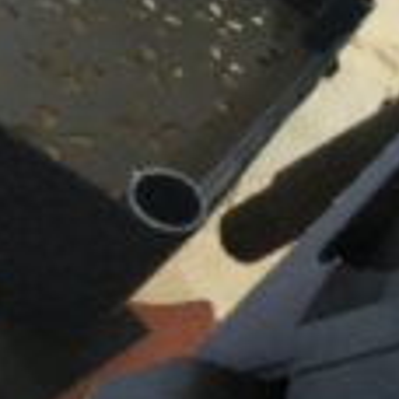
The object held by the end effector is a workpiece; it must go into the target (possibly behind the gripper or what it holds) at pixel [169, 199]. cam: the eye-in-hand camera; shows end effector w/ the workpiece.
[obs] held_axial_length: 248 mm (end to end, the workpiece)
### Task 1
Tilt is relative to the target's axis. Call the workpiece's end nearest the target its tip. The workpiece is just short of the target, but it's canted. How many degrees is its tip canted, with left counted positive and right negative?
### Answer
+13°
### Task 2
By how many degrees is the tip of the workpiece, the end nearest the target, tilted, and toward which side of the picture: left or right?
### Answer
13° to the left
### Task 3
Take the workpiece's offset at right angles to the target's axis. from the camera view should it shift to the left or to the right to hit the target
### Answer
to the left
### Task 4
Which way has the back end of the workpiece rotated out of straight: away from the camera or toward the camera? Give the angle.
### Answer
Toward the camera, 7°
